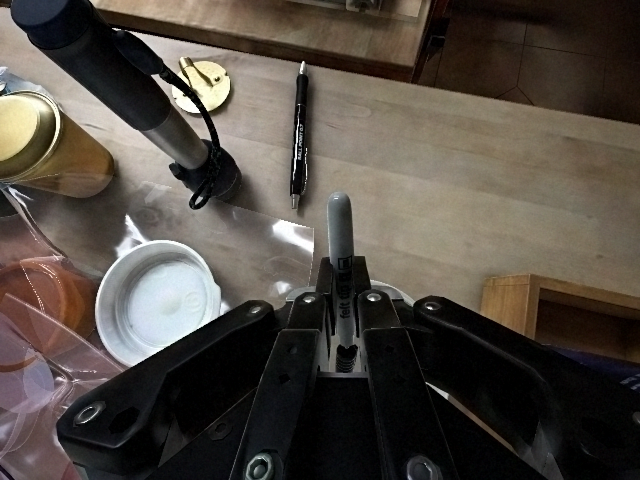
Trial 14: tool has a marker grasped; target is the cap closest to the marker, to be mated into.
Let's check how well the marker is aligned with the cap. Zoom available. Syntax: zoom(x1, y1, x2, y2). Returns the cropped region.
zoom(300, 300, 400, 400)
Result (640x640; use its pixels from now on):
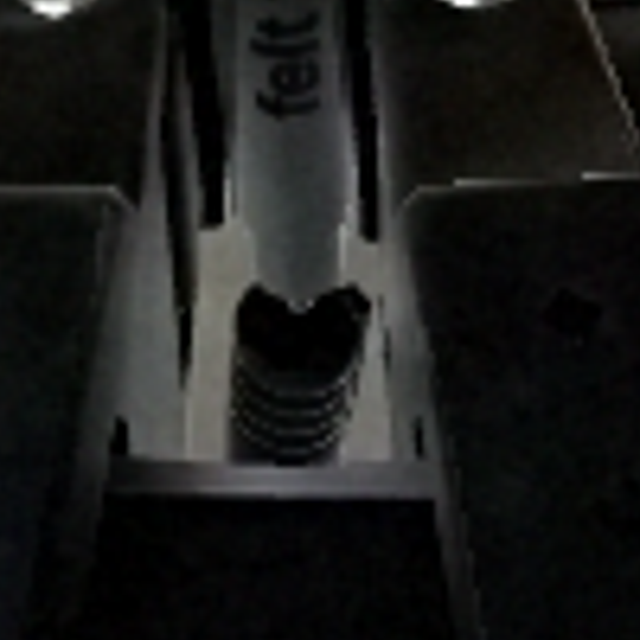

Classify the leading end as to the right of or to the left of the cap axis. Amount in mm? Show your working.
Leading end at (300, 304), cap at (297, 323)
Gap along the axis ≈ 2.8 mm
Pushed straight in, it lands at (298, 322)
Its miss has a component of 0.9 px to the right
Scale that way ≈ 10.31 px/mm
Offset = 0.9 / 10.31 = 0.1 mm
So: 0.1 mm right

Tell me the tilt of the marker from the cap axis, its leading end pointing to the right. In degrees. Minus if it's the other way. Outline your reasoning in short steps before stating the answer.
Leading end at (300, 304)
30 mm back along its center line: (289, 97)
If it were straight, that would be at (324, 91)
The difference has a component of 34.4 px to the left
At about 11.49 px/mm, that's 34.4 / 11.49 = 3.0 mm
Its tail end leans asin(3.0 / 30) = 6° that way, so its leading end points to the right
So: +6

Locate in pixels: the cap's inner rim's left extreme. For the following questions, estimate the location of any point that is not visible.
(241, 313)

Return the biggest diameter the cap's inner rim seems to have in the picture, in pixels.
112

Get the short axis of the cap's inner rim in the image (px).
95

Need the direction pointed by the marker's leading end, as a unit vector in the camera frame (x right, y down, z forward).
[0.09, 0.83, 0.56]
